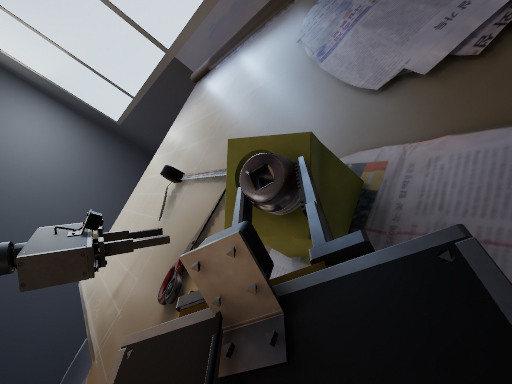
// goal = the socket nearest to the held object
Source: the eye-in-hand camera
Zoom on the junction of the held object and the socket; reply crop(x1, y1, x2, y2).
crop(190, 130, 360, 300)
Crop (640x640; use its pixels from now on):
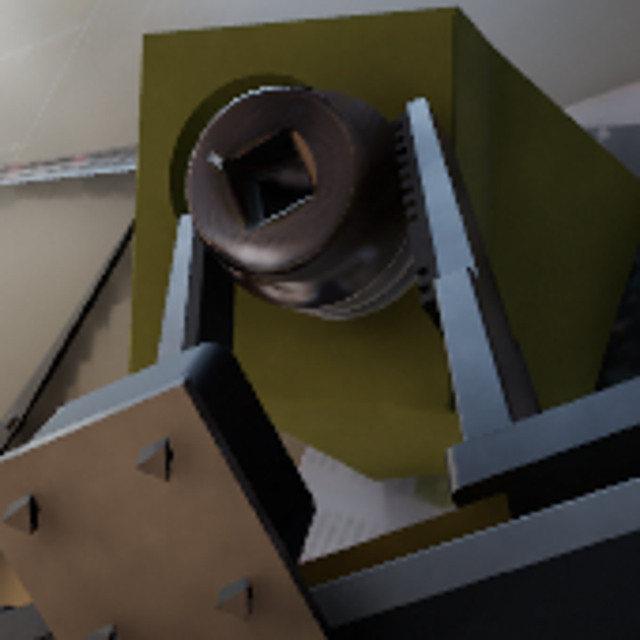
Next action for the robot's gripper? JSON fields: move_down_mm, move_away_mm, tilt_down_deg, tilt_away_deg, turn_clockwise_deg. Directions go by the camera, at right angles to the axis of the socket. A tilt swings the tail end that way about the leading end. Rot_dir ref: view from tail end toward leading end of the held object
{"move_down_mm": -3.4, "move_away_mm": 22.5, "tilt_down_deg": 4, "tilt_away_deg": -3, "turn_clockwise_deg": 0}
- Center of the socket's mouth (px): (259, 174)
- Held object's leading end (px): (342, 217)
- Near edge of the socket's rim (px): (351, 202)
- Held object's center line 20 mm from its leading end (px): (306, 198)
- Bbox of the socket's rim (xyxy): [168, 74, 356, 276]
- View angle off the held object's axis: 23°
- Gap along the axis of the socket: 0.003 m
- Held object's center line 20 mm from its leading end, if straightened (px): (308, 207)
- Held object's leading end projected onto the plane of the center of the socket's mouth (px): (346, 218)
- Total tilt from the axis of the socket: 5°
